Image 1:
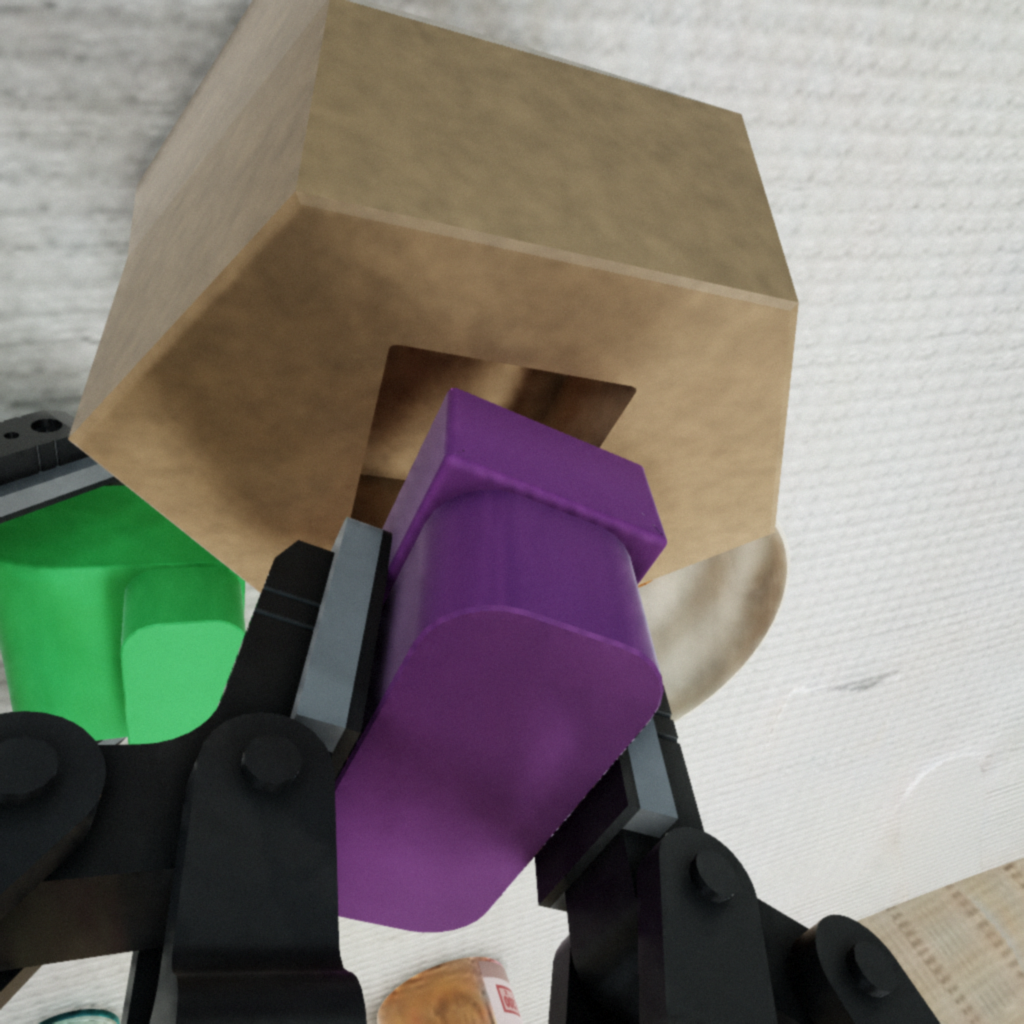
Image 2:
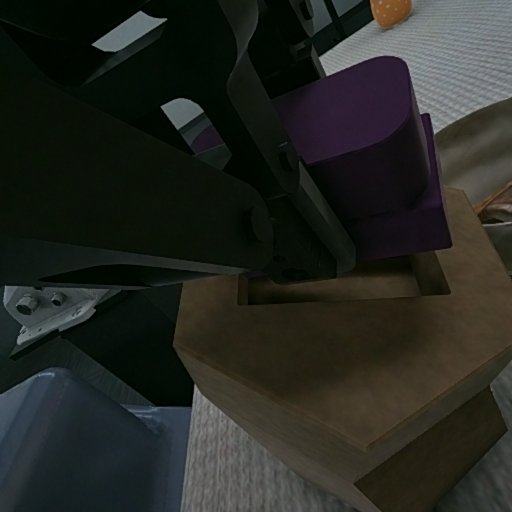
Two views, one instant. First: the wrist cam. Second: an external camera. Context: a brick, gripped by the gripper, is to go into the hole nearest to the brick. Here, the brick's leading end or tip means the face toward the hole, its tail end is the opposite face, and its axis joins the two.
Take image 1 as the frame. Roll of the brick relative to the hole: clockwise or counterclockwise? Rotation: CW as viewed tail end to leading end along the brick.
clockwise

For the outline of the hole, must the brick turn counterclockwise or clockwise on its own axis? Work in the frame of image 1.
counterclockwise

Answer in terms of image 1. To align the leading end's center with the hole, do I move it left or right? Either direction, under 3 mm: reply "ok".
ok

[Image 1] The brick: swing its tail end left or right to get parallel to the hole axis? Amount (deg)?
1 deg right

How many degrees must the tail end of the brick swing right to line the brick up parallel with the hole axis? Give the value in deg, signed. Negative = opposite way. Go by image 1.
+1

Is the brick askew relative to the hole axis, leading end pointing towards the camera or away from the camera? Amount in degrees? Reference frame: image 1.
25 deg away

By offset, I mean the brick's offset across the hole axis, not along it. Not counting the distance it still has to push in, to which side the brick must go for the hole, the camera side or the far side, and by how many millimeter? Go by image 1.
To the far side, 1 mm.

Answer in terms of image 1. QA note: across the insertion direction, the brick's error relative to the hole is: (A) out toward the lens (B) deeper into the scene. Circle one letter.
A

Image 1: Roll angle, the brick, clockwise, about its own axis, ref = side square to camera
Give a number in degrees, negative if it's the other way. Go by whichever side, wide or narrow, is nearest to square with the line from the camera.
+23
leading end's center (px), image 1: x=461, y=586
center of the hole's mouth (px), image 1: x=463, y=494
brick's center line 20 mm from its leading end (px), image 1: x=459, y=679
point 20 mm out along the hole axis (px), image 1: x=462, y=600
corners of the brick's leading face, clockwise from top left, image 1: x=450, y=385, x=646, y=467, x=469, y=731, x=307, y=684
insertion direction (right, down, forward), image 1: [-0.03, -0.86, 0.51]
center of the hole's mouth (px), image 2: x=334, y=257
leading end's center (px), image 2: x=335, y=222
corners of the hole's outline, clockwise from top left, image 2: x=240, y=228, x=420, y=215, x=452, y=294, x=236, y=306
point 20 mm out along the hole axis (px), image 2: x=337, y=216
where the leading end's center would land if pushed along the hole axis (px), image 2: x=333, y=258
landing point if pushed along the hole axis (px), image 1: x=462, y=492

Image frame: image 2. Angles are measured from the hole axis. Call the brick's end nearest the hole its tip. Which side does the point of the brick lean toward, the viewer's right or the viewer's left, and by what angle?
The viewer's right, 22°
